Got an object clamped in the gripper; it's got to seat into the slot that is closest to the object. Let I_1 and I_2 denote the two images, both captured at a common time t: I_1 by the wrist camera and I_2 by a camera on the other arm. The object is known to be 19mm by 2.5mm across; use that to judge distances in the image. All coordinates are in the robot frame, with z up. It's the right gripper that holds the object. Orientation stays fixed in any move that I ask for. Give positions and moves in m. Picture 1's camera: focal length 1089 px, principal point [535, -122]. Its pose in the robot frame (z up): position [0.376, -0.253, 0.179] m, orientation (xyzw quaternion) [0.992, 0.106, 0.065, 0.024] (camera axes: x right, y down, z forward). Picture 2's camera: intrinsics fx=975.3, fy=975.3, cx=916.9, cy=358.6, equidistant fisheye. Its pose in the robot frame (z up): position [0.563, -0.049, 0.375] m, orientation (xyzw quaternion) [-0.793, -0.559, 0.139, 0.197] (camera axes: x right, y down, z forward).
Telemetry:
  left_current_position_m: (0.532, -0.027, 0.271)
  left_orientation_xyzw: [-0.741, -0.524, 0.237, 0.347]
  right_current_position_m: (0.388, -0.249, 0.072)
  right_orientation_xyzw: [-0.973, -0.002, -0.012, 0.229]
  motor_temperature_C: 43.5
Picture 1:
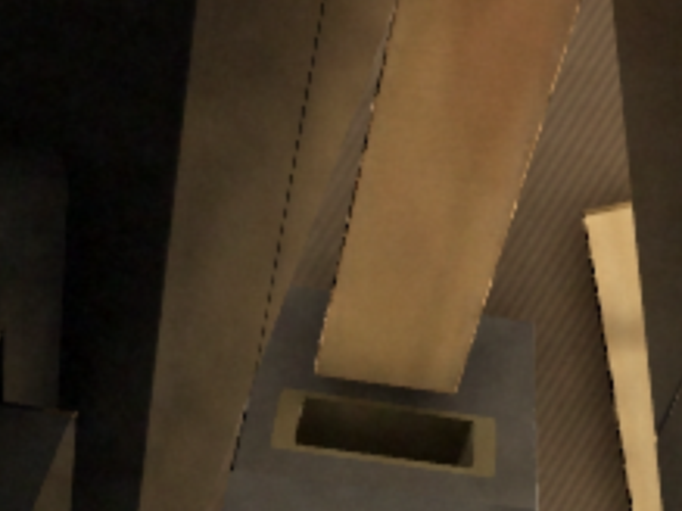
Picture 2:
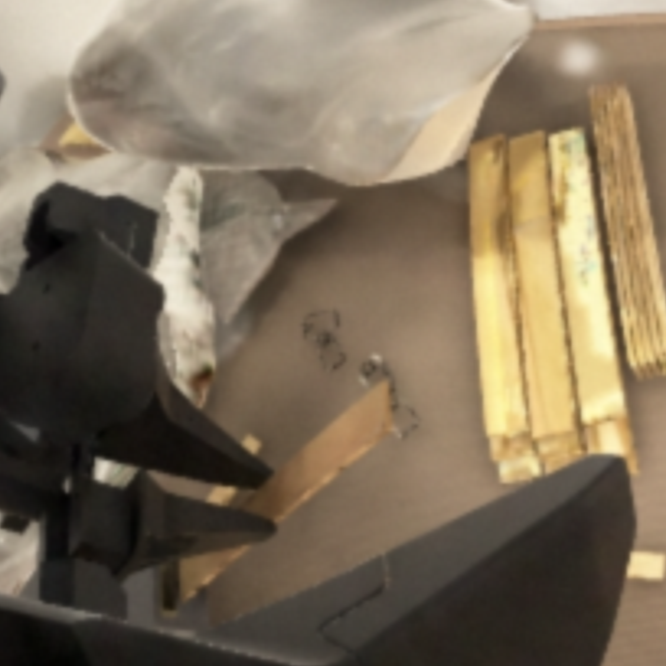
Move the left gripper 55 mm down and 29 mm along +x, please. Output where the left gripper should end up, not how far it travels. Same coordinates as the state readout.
(0.561, -0.027, 0.216)

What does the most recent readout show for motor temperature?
43.5 C

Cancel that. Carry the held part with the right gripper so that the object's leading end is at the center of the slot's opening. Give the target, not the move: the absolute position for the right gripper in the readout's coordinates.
(0.389, -0.254, 0.076)
